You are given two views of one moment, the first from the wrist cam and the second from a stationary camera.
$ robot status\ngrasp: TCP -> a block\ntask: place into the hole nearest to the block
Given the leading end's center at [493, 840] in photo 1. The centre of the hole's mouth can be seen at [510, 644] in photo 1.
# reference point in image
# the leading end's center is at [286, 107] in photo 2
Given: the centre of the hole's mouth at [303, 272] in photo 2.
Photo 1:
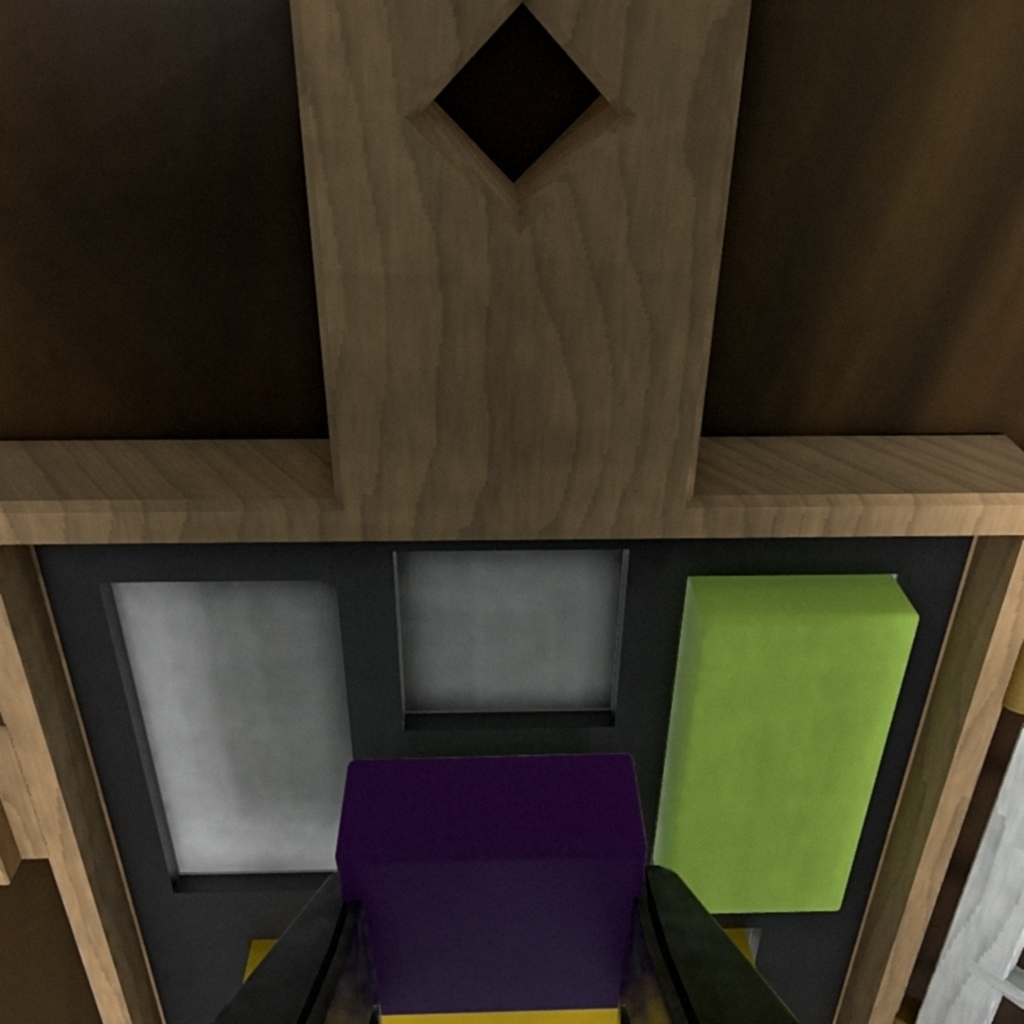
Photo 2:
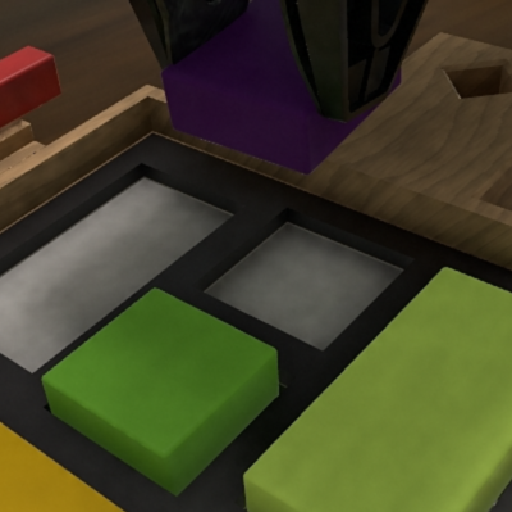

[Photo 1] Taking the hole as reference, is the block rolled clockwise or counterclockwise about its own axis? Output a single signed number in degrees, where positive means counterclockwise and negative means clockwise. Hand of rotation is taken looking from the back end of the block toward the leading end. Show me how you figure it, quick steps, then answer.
Across its leading end, its midline runs from [361, 843] to [624, 836]
Matched to the hole, that would run from [361, 842] to [624, 838]
So it's rolled about 1° counterclockwise
=> 1
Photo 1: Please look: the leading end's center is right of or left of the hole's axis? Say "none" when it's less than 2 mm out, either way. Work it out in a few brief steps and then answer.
Leading end at [493, 840], hole at [510, 644]
Gap along the axis ≈ 33.1 mm
Pushed straight in, it lands at [488, 642]
Its miss has a component of 21.5 px left
Scale that way ≈ 7.55 px/mm
Offset = 21.5 / 7.55 = 2.8 mm
=> Left
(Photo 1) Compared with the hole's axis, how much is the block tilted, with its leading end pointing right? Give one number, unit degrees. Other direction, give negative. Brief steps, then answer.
Leading end at [493, 840]
10 mm back along its center line: [494, 930]
If it were straight, that would be at [495, 924]
The difference has a component of 1.3 px left
At about 10.57 px/mm, that's 1.3 / 10.57 = 0.1 mm
Its back end leans asin(0.1 / 10) = 1° that way, so its leading end points right
=> 1
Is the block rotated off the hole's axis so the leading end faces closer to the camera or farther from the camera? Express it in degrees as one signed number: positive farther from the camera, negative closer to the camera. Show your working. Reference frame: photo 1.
Leading end at [493, 840]
10 mm back along its center line: [494, 930]
If it were straight, that would be at [495, 924]
The difference has a component of 6.8 px farther from the camera
At about 6.88 px/mm, that's 6.8 / 6.88 = 1.0 mm
Its back end leans asin(1.0 / 10) = 6° that way, so its leading end points closer to the camera
=> -6
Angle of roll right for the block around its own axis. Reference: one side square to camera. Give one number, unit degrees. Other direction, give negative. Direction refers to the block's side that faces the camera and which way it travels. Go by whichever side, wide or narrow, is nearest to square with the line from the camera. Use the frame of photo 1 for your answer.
-1
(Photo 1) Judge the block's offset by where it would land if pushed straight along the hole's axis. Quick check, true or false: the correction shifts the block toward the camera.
False
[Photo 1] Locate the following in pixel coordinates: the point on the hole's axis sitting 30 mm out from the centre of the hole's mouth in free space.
[519, 819]
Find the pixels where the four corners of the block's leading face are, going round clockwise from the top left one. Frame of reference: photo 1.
[347, 756], [633, 749], [617, 911], [373, 918]
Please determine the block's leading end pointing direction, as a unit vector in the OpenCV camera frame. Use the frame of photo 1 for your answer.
[-0.02, -0.59, 0.81]
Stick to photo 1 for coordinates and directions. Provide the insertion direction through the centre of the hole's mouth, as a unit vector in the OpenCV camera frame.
[-0.03, -0.50, 0.86]
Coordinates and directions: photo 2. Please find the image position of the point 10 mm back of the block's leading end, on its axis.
[280, 53]
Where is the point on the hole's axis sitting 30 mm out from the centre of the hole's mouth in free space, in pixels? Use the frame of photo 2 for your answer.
[299, 130]
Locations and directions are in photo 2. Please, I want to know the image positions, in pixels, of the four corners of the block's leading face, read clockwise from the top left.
[171, 131], [268, 48], [403, 84], [308, 178]
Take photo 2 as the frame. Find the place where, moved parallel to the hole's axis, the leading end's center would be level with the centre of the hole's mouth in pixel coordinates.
[292, 265]
